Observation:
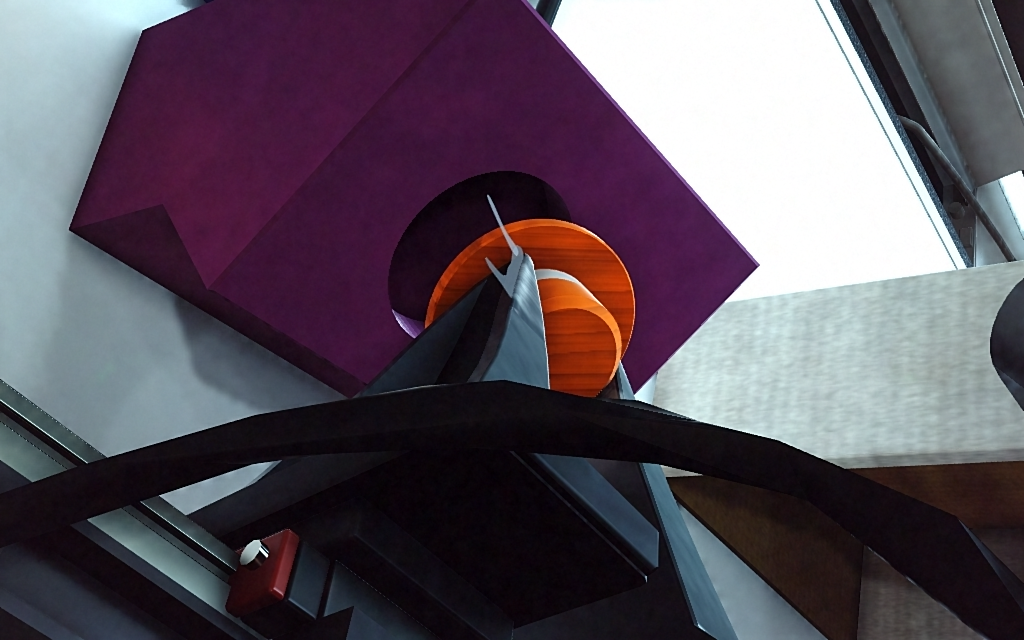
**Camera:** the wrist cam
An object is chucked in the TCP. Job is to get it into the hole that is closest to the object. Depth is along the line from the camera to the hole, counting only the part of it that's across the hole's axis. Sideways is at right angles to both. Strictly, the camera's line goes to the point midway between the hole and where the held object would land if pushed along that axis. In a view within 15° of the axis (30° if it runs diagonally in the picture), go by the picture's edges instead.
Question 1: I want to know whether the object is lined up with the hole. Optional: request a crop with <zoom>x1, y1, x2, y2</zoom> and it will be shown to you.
<zoom>300, 0, 760, 460</zoom>
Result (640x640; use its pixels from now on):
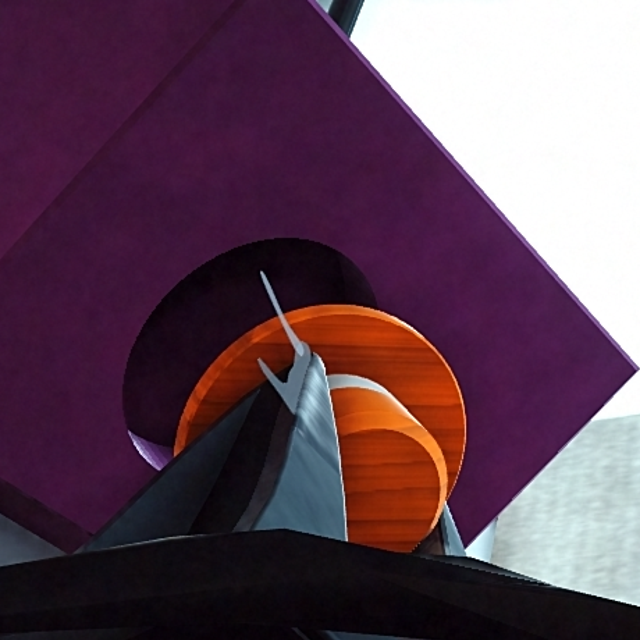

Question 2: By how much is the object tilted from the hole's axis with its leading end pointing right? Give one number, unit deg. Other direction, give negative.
1

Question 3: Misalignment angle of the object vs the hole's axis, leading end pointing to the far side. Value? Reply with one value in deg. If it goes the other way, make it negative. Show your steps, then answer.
Leading end at [318, 446]
10 mm back along its center line: [347, 480]
If it were straight, that would be at [359, 492]
The difference has a component of 14.6 px to the near side
At about 5.93 px/mm, that's 14.6 / 5.93 = 2.5 mm
Its tail end leans asin(2.5 / 10) = 14° that way, so its leading end points to the far side
Answer: 14

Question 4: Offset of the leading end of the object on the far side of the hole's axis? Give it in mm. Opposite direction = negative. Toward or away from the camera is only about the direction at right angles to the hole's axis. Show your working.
Leading end at [318, 446], hole at [255, 367]
Gap along the axis ≈ 19.1 mm
Pushed straight in, it lands at [249, 367]
Its miss has a component of 4.4 px to the near side
Scale that way ≈ 5.84 px/mm
Offset = 4.4 / 5.84 = 0.8 mm
Answer: -0.8
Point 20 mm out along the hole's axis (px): [328, 450]
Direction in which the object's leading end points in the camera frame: [-0.31, -0.40, 0.86]
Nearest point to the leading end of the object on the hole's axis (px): [325, 446]
